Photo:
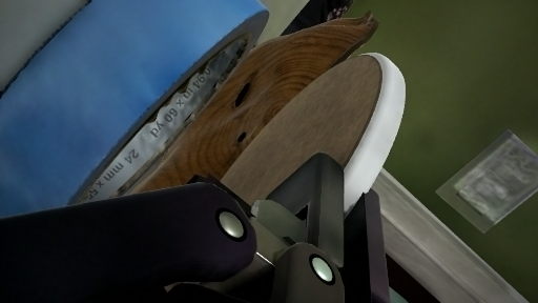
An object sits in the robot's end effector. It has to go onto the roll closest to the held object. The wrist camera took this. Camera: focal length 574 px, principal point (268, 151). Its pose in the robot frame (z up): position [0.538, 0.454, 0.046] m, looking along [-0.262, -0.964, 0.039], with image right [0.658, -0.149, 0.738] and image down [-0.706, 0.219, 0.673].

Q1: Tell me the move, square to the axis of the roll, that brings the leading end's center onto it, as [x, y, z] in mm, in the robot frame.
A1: [-7.4, 8.3, 0.0]

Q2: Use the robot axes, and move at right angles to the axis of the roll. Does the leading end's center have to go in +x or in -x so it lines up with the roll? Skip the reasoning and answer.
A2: -x

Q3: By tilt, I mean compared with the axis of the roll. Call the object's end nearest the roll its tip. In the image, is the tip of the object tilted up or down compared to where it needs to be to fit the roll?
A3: down

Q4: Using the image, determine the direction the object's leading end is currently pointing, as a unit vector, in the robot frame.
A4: [0.00, 0.21, -0.98]

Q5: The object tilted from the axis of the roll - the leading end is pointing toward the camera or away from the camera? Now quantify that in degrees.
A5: Toward, 11°

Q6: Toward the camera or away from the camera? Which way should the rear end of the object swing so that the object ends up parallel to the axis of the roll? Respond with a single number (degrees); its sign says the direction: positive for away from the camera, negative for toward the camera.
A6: -11

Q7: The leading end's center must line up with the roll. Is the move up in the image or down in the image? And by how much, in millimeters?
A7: Down, 10 mm

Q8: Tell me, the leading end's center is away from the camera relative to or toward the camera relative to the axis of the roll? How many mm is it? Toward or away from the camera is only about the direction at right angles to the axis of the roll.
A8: Unclear from this view: somewhere between 2 mm away and 14 mm away. A closer look or another angle would help.

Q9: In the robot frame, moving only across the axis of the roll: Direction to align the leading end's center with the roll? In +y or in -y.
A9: +y

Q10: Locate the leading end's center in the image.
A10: (260, 181)

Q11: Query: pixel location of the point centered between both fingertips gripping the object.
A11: (318, 196)

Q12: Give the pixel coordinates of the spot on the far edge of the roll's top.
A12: (175, 143)

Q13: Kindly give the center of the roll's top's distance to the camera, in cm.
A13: 17.1 cm

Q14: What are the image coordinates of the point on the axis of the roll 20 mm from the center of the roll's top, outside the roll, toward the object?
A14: (212, 181)

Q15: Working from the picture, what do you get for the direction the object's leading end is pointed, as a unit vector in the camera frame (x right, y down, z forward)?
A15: [-0.75, -0.61, -0.24]

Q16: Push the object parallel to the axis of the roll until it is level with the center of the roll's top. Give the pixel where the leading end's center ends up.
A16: (185, 113)
